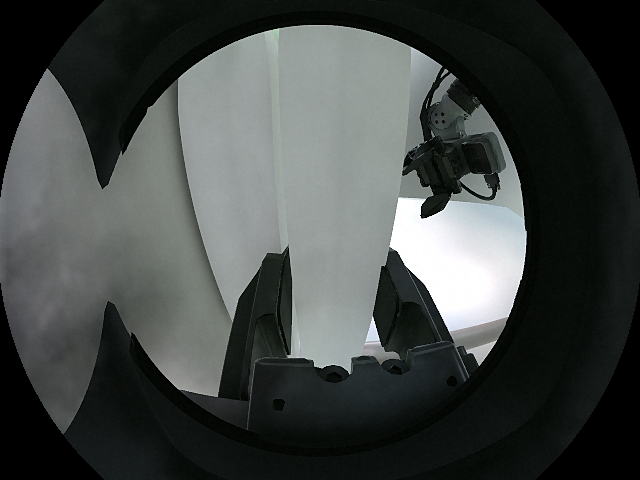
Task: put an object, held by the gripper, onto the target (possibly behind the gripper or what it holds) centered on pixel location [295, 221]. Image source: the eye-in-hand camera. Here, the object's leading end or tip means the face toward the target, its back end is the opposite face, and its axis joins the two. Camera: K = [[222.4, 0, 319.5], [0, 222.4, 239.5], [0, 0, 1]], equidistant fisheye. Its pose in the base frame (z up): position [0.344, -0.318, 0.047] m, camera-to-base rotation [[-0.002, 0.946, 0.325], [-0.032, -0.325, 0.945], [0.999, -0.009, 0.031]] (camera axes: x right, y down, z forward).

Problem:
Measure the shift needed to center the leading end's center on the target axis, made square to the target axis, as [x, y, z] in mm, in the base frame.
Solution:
[11.0, 17.4, 0.0]

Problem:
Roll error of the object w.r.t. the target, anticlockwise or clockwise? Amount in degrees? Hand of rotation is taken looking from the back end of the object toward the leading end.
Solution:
Anticlockwise, 0.9°

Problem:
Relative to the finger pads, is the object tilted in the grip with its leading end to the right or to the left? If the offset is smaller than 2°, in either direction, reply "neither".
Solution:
Left

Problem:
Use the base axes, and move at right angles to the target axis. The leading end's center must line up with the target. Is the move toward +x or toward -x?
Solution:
+x

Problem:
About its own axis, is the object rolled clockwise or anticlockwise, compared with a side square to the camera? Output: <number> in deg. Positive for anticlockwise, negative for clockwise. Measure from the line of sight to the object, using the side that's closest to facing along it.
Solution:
25.5

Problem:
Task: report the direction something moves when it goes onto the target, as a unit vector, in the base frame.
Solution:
[0.00, 0.00, -1.00]

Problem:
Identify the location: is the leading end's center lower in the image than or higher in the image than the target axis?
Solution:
Higher

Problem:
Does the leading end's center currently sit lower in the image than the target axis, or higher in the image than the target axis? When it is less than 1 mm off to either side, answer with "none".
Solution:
Higher

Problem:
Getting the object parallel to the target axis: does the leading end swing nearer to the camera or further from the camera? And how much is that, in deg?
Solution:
Further, 0.5°

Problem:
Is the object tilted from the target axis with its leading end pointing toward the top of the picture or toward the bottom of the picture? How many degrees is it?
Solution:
Down, 0.8°

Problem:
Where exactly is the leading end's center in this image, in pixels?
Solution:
(298,211)

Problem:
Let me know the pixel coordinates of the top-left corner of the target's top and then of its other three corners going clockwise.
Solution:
(272,56), (298,93), (303,264), (299,372)

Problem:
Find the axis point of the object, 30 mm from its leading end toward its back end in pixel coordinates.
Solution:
(347,210)

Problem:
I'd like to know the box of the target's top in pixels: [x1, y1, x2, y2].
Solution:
[272, 56, 303, 372]

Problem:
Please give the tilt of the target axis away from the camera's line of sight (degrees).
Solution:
85.6°

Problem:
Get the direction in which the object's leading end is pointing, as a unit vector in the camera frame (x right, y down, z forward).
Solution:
[-1.00, 0.02, -0.04]

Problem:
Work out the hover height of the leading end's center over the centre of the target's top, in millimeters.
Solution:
3.2 mm

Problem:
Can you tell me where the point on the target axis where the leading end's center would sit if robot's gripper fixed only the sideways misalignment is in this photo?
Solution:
(300,221)

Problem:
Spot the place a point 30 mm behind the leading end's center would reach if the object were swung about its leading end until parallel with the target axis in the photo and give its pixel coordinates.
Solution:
(347,210)

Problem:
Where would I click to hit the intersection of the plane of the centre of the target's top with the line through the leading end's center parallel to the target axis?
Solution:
(293,211)

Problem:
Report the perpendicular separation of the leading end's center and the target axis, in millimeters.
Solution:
20.6 mm
